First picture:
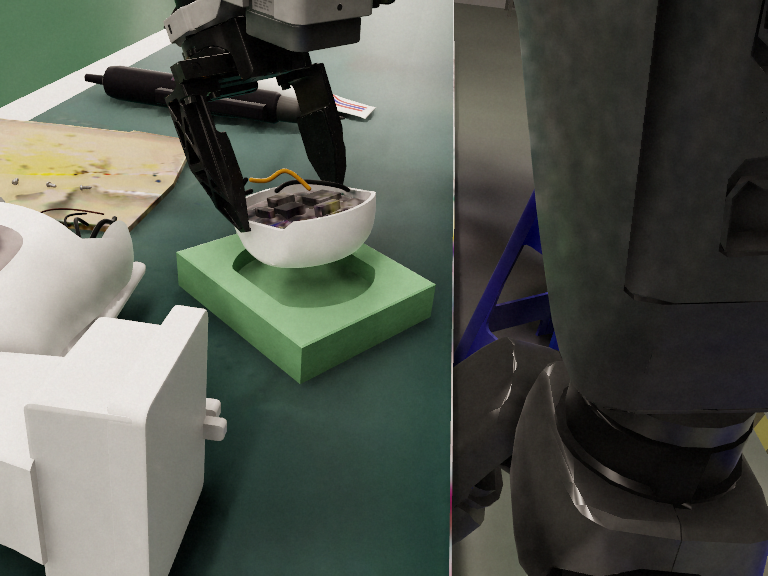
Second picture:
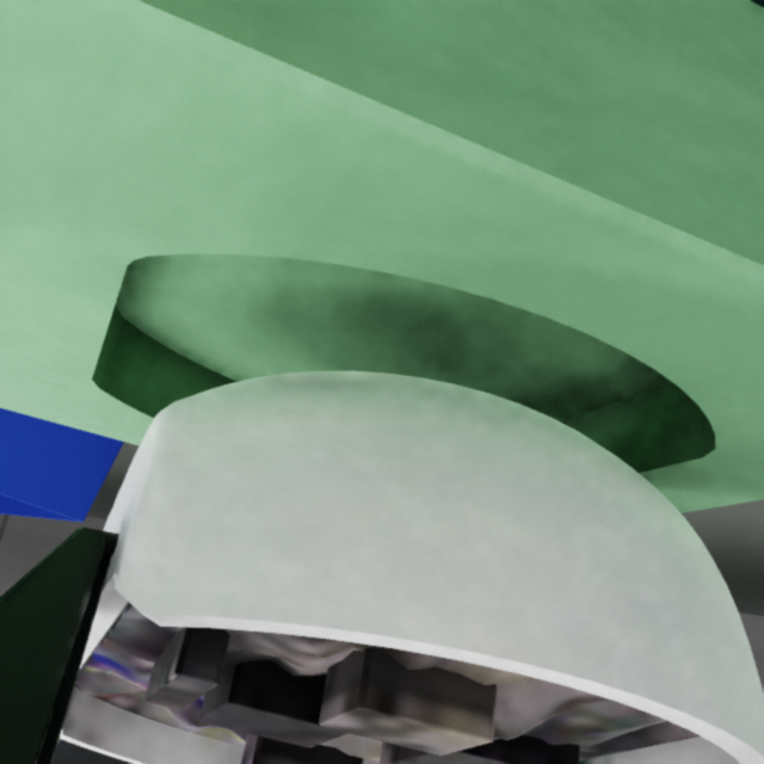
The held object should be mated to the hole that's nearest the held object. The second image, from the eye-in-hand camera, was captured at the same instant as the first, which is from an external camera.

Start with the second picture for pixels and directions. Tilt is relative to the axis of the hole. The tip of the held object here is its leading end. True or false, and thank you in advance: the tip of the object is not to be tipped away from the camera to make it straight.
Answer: True
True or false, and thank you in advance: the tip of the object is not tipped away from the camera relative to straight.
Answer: False
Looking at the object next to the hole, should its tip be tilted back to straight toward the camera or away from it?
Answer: Its tip should be tilted back toward the camera.
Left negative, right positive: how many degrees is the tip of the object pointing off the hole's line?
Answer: -2°
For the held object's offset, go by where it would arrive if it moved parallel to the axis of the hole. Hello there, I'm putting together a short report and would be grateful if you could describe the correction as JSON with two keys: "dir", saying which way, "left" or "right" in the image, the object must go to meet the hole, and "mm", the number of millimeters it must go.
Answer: {"dir": "left", "mm": 4.6}
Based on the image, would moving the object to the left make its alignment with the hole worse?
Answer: No
